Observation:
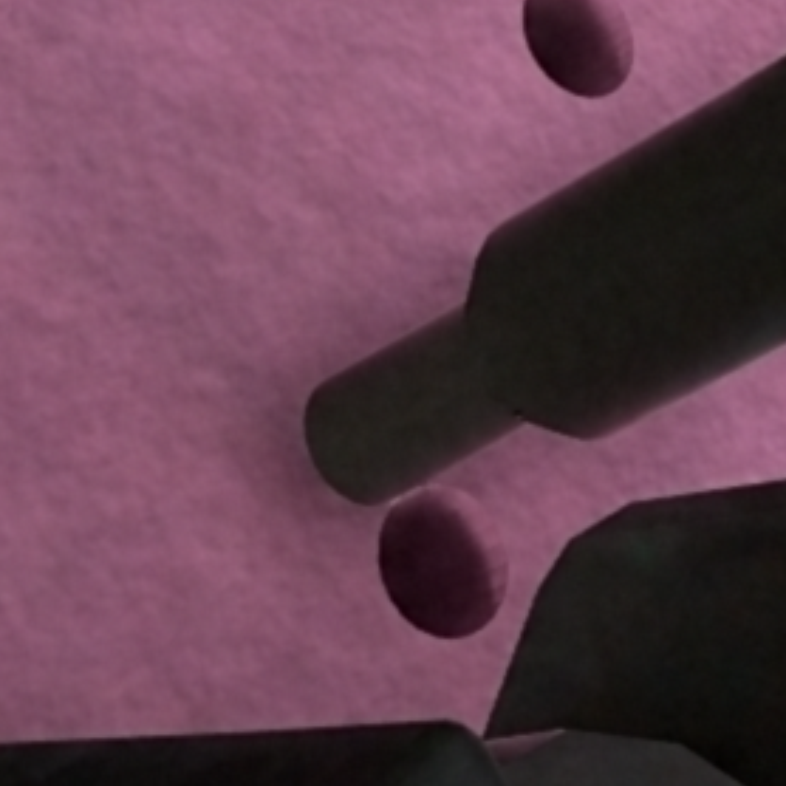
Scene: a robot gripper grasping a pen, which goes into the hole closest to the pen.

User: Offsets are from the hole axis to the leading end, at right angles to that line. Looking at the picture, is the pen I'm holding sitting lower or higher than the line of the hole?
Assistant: higher
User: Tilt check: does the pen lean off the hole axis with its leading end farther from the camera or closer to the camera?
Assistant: Closer
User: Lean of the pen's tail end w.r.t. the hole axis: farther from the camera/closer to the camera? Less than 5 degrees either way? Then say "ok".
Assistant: Farther
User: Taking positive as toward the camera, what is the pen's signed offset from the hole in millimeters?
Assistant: +5.7 mm
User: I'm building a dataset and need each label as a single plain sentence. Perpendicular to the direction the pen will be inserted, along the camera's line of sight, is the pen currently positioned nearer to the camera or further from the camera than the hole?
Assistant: It is positioned nearer to the camera.
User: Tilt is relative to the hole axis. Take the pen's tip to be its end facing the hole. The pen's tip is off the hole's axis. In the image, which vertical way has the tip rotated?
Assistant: Down
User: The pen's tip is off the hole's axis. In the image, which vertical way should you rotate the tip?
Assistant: Up
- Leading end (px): (359, 439)
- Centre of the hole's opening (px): (443, 561)
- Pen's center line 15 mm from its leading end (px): (594, 307)
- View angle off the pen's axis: 45 degrees
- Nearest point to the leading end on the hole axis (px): (515, 527)
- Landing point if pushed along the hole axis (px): (288, 475)
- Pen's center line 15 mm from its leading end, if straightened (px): (564, 333)
